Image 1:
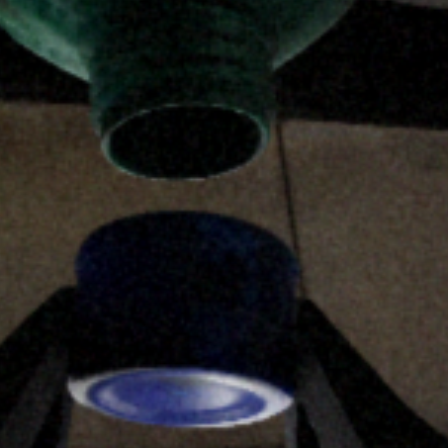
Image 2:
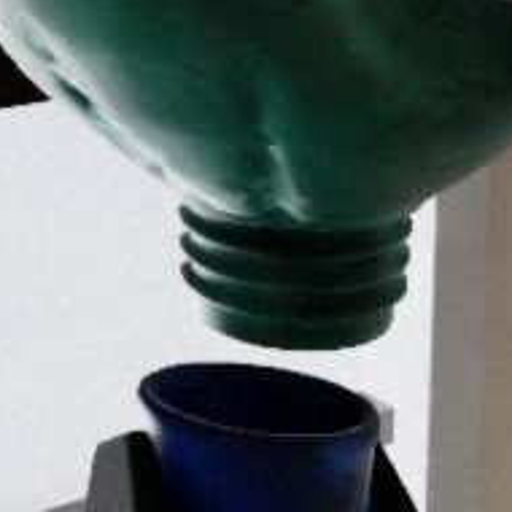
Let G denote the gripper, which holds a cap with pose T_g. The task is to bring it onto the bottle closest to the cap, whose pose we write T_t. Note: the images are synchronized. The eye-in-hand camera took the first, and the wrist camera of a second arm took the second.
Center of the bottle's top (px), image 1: [186, 145]
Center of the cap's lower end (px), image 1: [187, 262]
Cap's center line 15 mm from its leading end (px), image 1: [182, 361]
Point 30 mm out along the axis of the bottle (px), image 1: [198, 340]
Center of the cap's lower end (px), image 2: [257, 397]
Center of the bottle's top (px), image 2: [291, 312]
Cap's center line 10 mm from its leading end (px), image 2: [252, 465]
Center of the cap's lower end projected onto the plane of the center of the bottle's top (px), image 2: [259, 290]
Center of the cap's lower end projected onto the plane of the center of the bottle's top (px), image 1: [182, 169]
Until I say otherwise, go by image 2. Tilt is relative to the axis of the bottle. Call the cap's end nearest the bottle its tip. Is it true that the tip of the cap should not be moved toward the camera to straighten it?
No
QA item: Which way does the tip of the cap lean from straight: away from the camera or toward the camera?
The tip leans 8° away from the camera.
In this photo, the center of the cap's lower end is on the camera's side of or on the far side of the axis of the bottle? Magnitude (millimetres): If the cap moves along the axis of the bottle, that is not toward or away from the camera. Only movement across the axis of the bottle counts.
7.4 mm to the far side
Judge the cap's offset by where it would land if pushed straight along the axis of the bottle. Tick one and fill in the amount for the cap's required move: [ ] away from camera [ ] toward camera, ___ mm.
Toward camera, 7.4 mm
